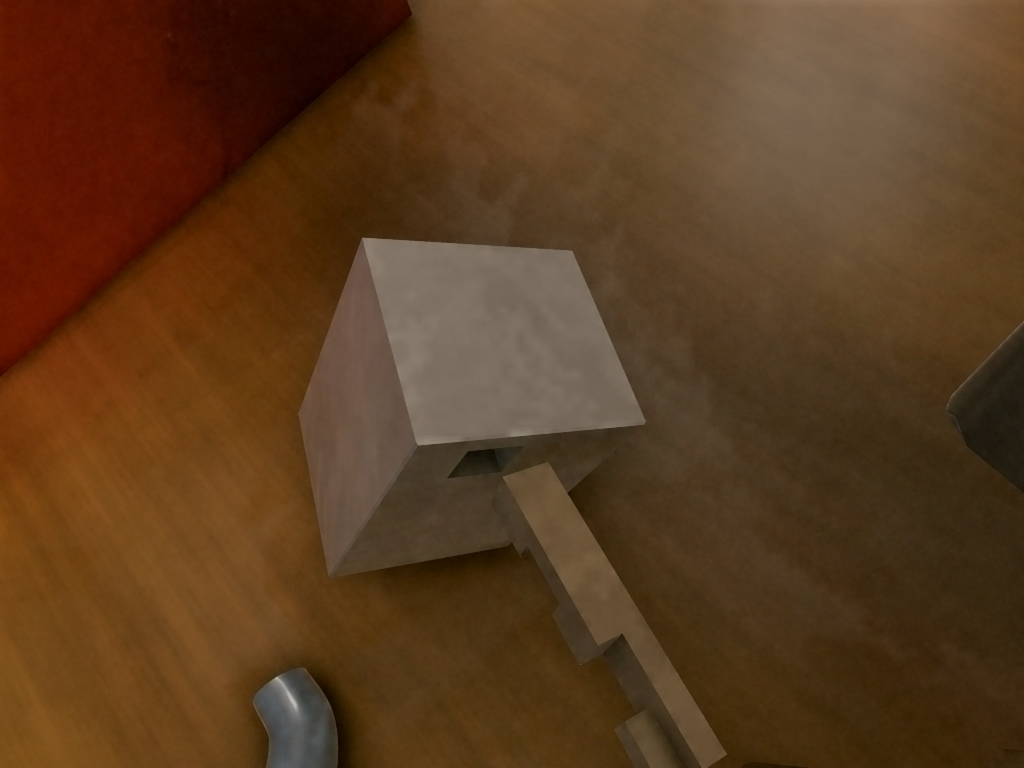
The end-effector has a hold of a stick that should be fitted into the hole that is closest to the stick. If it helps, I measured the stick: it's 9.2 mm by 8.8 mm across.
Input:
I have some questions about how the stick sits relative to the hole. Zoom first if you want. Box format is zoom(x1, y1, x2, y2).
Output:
zoom(320, 410, 620, 710)
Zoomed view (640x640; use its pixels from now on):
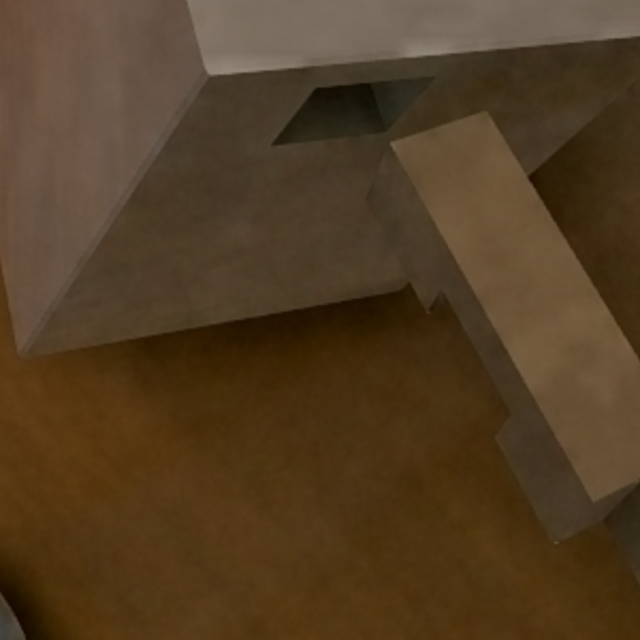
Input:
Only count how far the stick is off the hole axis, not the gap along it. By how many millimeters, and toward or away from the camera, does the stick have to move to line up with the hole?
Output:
1.1 mm toward the camera.
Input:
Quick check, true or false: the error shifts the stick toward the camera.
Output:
False
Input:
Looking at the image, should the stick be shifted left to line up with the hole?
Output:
Yes
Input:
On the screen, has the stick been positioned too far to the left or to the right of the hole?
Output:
It has been positioned too far to the right.
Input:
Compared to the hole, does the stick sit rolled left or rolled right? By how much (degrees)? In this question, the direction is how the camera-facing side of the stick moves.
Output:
left, 7 deg
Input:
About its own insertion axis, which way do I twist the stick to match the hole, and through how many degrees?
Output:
Clockwise, through 7 degrees.
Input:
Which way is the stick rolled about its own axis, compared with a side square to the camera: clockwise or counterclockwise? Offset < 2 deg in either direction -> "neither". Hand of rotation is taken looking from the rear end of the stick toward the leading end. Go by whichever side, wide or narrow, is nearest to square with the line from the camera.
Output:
clockwise
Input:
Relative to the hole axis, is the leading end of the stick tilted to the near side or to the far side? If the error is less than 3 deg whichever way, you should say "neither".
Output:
far side
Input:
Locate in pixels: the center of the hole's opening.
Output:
(352, 111)
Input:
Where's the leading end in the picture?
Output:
(425, 155)
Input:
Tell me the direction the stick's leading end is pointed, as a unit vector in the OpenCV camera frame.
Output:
[-0.46, -0.74, 0.48]
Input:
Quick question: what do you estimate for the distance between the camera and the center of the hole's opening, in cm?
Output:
12.6 cm
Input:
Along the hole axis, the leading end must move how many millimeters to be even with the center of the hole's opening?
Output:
5.2 mm
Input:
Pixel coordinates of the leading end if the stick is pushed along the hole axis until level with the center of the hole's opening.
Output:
(406, 98)
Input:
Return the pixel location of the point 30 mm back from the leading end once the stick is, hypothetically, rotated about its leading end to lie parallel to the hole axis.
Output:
(546, 526)
